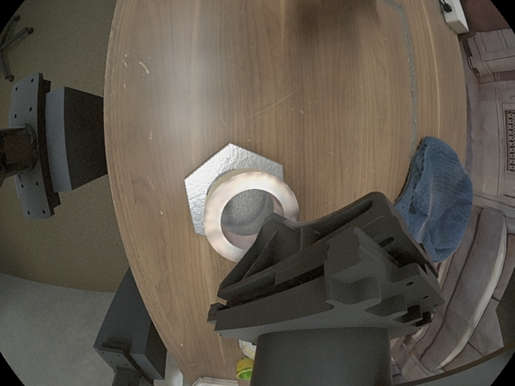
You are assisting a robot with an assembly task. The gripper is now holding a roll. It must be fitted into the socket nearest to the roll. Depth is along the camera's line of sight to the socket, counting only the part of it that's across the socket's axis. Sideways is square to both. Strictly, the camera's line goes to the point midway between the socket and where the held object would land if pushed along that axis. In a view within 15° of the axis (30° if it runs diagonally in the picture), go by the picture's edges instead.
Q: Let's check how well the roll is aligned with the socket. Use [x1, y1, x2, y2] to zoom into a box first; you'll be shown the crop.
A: [180, 100, 330, 250]
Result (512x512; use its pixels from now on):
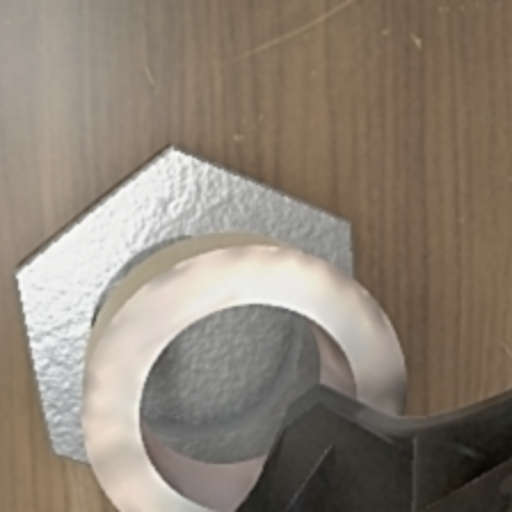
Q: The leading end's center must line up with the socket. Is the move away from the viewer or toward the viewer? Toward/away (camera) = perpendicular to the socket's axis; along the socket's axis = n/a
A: Away
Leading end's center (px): [229, 376]
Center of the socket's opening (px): [197, 341]
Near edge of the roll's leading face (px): [173, 243]
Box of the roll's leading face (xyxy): [84, 232, 364, 504]
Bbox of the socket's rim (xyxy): [90, 234, 301, 438]
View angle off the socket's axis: 19.0°
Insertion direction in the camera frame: [-0.21, -0.27, 0.94]
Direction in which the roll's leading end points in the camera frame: [-0.22, -0.22, 0.95]
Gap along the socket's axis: 62.2 mm
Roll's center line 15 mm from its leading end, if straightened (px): [240, 399]
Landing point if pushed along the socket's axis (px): [198, 309]
